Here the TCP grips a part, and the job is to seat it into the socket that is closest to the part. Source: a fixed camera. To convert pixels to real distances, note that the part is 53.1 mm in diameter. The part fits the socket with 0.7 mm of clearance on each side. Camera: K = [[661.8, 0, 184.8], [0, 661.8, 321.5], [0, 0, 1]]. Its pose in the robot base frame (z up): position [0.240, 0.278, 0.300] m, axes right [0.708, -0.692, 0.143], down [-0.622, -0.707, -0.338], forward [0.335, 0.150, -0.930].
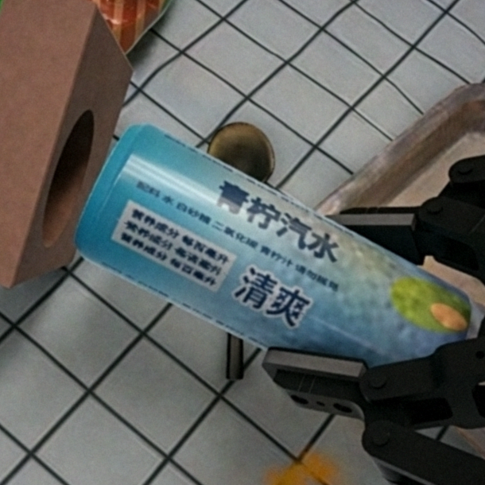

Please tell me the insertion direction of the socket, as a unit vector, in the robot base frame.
[-0.47, 0.88, 0.00]
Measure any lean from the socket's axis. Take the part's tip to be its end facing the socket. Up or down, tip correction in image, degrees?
Down 8°
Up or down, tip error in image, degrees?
Up 8°
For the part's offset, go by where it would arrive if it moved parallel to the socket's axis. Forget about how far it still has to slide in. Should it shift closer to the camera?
No
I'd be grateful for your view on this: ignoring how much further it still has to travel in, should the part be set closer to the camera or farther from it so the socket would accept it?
farther
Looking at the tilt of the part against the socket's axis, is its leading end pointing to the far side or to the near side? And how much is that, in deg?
Near side, 3°
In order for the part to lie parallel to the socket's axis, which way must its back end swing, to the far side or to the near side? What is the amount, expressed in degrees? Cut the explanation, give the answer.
Near side, 3°
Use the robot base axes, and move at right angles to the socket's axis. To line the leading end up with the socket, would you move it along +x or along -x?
+x
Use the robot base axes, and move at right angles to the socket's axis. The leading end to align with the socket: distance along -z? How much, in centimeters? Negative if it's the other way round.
1.73
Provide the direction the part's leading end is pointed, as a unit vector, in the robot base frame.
[-0.38, 0.92, 0.11]
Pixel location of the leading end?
x=103, y=184
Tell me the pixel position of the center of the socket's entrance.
x=69, y=179
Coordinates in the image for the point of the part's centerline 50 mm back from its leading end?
x=226, y=249
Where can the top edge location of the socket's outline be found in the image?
x=91, y=110
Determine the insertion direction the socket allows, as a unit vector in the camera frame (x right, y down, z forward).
[-0.94, -0.33, -0.02]
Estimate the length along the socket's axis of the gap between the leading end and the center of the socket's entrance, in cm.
1.59 cm
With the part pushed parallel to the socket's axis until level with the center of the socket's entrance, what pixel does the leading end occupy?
x=61, y=169
